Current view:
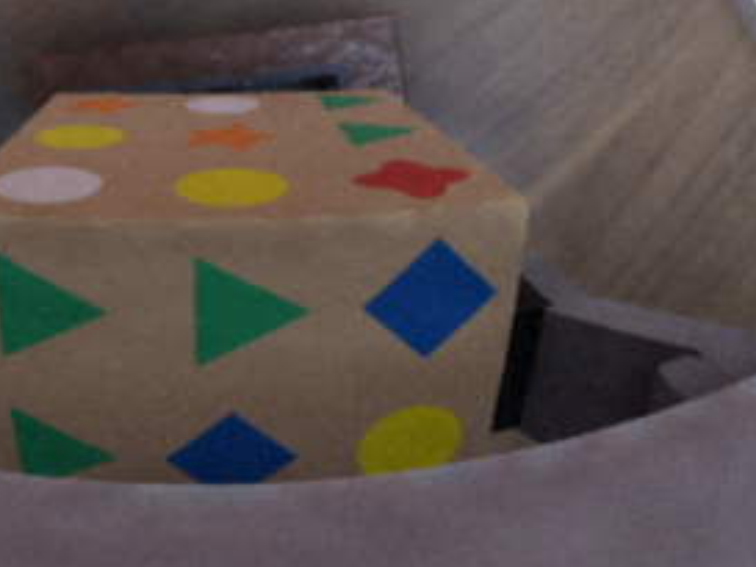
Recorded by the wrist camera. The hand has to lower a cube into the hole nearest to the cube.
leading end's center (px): [221, 245]
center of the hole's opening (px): [222, 216]
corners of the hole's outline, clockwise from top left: [81, 101], [337, 73], [362, 318], [110, 343]
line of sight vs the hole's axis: 11 degrees
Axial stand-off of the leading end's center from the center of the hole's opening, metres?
Hard to tell from nearly end-on: roughly 0.0200 to 0.0360 m. A look from the side would settle it.
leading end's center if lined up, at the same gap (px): [218, 250]
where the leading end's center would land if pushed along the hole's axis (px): [225, 211]
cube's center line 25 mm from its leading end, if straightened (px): [217, 286]
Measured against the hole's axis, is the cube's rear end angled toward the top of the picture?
no
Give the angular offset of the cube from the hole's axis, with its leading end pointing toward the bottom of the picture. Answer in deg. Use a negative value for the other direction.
-12
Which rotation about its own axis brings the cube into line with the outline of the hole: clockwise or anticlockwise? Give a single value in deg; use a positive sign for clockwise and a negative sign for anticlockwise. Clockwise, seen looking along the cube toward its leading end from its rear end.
-6
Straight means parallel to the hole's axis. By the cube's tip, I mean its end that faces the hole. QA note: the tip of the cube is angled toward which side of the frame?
Left
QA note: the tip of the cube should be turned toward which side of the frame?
Right
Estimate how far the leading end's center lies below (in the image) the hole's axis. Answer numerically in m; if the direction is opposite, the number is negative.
-0.0010
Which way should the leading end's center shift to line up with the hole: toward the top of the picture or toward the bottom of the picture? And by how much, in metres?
down, 0.0010 m
